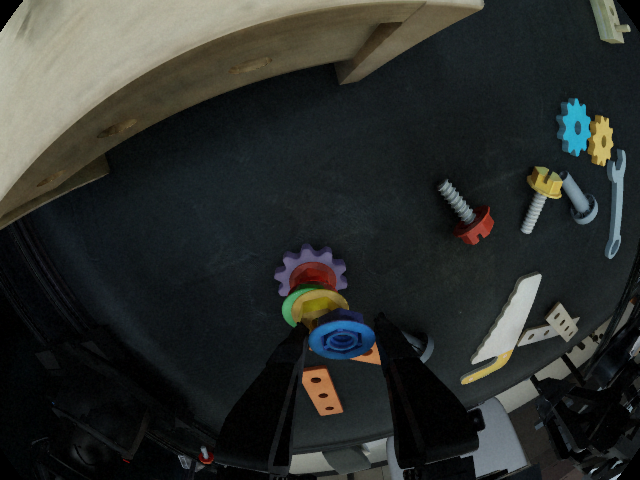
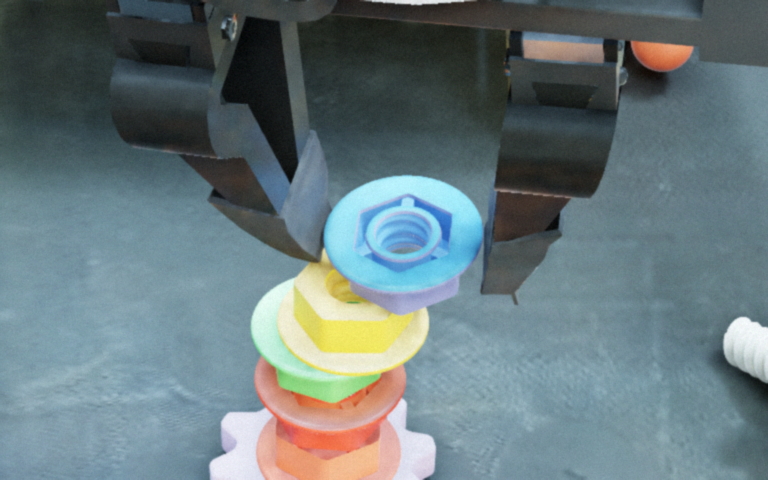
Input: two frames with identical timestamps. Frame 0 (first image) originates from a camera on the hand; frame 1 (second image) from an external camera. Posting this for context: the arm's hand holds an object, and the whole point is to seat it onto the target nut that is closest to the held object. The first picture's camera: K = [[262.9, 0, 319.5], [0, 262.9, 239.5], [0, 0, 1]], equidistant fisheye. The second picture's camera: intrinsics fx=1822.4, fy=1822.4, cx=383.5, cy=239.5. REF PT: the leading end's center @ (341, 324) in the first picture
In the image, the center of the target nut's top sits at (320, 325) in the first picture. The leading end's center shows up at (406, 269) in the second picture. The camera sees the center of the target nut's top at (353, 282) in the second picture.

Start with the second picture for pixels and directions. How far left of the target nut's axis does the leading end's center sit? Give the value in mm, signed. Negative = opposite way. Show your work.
Leading end at (406, 269), target nut at (353, 282)
Gap along the axis ≈ 3.2 mm
Pushed straight on, it lands at (405, 280)
Its miss has a component of 51.3 px right
Scale that way ≈ 4.49 px/mm
Offset = 51.3 / 4.49 = 11.4 mm
Answer: -11.4
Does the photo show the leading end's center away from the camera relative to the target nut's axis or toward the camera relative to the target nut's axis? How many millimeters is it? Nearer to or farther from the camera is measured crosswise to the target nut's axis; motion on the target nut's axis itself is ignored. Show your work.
The second picture: leading end at (406, 269), target nut at (353, 282)
The first picture: leading end at (341, 324), target nut at (320, 325)
Let g be the gap along the axis, d the offset away from the second picture's camera, and s the offset to the right in the second picture
s ≈ 11.4 mm
In the second picture it looks 3.1 mm out along the axis: 0.73 g + 0.68 d - 0.01 s = 3.1
In the first picture it looks -0.2 mm out along the axis: 0.71 g - 0.7 d - 0.13 s = -0.2
Solving: g = 3.1 mm, d = 1.4 mm
Answer: away, 1.4 mm
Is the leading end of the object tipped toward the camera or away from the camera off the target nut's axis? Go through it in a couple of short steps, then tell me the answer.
Leading end at (406, 269)
10 mm back along its center line: (403, 239)
If it were straight, that would be at (407, 236)
The difference has a component of 2.9 px toward the camera
At about 3.04 px/mm, that's 2.9 / 3.04 = 1.0 mm
Its back end leans asin(1.0 / 10) = 6° that way, so its leading end points away from the camera
Answer: away
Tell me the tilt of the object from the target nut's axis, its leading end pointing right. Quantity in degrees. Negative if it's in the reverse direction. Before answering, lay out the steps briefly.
Leading end at (406, 269)
10 mm back along its center line: (403, 239)
If it were straight, that would be at (407, 236)
The difference has a component of 4.0 px left
At about 4.59 px/mm, that's 4.0 / 4.59 = 0.9 mm
Its back end leans asin(0.9 / 10) = 5° that way, so its leading end points right
Answer: 5
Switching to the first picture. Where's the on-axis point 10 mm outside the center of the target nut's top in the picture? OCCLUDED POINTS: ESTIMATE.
(321, 338)
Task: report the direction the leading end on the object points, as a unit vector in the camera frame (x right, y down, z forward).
[0.02, -0.54, 0.84]
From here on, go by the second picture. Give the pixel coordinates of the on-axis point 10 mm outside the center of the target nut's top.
(354, 249)
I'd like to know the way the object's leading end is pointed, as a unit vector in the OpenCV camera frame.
[0.06, 0.68, 0.73]
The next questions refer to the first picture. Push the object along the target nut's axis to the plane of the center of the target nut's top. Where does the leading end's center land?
(340, 319)
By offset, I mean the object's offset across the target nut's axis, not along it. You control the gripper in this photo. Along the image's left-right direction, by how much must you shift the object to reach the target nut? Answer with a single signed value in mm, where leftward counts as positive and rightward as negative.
+11.1 mm
